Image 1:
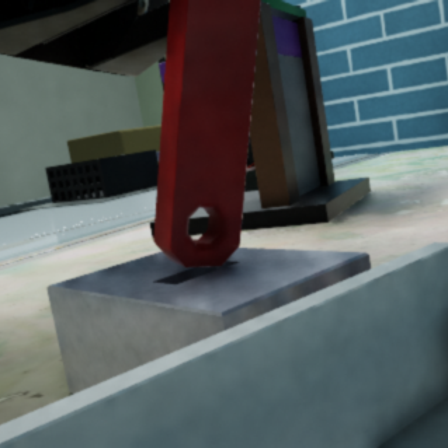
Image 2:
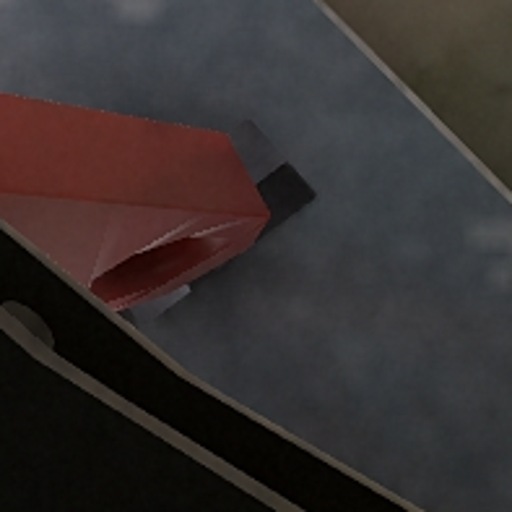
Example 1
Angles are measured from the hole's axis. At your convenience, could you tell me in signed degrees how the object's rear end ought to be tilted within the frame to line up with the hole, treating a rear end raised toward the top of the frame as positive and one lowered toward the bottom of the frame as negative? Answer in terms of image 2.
+2°
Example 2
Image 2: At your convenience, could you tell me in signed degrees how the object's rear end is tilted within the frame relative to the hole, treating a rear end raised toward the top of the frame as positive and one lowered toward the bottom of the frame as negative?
-2°
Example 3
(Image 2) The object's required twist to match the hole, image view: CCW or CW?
CCW
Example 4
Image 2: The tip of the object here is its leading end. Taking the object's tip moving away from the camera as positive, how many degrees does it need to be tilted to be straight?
14°
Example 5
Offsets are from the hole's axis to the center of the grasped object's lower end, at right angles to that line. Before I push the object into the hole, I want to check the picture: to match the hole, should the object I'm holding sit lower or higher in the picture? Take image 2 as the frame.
higher
